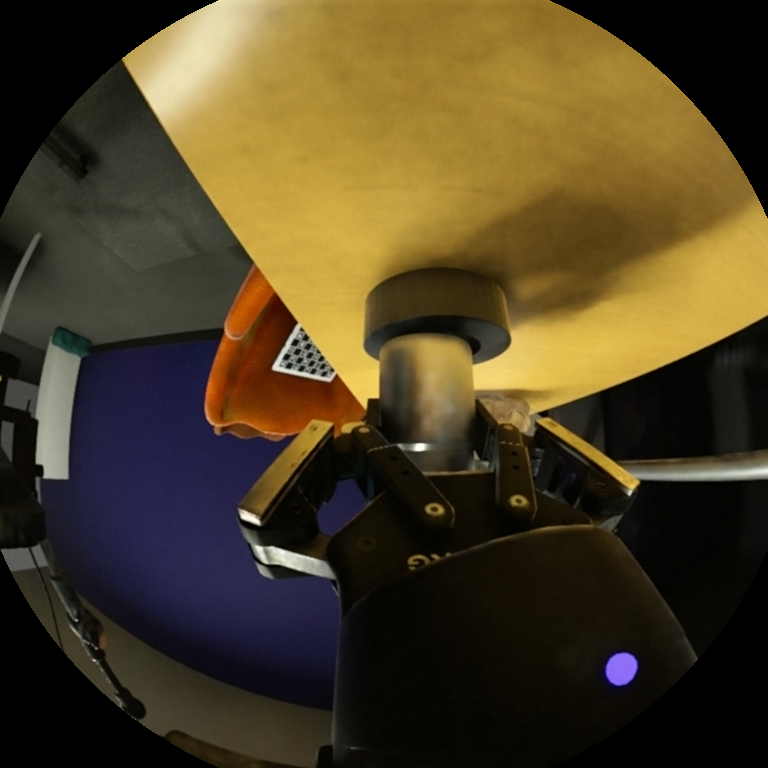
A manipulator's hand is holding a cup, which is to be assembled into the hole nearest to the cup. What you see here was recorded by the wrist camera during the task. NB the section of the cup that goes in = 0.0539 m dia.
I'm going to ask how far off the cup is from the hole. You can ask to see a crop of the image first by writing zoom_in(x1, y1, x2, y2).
zoom_in(240, 280, 540, 580)
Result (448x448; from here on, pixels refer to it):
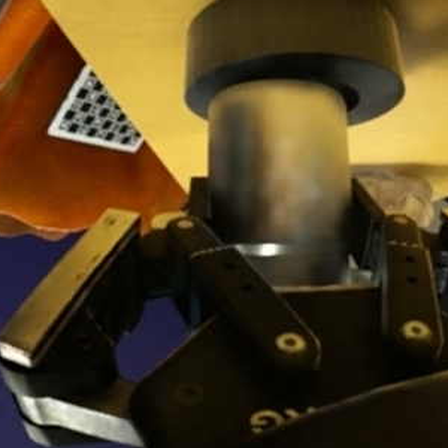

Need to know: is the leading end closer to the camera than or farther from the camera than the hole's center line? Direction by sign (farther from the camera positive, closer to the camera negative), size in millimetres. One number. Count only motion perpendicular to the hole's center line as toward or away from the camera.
-15.6

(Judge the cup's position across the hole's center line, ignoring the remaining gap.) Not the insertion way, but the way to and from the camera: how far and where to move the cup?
15.6 mm farther from the camera

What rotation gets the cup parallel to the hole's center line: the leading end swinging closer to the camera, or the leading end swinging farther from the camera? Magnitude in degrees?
farther, 5.0°
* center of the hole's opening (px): [295, 103]
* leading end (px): [276, 96]
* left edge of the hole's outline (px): [230, 106]
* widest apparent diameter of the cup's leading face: 124 px
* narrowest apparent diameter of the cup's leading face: 35 px
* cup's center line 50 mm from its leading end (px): [279, 226]
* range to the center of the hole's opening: 18.5 cm
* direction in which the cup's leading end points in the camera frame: [0.00, -0.99, 0.14]
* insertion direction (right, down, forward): [0.01, -0.97, 0.23]
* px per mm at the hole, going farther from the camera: 0.8
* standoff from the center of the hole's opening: 2.5 mm
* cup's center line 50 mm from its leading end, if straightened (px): [279, 225]
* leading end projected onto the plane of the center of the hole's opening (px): [276, 90]
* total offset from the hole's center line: 17.3 mm
